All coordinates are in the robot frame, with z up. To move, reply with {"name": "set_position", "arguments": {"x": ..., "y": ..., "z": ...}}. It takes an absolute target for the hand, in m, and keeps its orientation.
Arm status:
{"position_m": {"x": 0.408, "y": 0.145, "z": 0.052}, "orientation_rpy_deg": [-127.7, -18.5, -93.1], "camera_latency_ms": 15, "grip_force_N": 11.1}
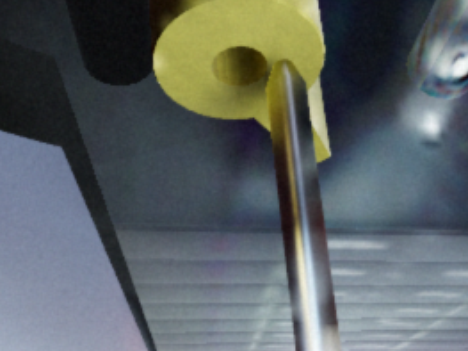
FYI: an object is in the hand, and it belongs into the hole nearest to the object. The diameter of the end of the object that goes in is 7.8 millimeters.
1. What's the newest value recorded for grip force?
11.1 N
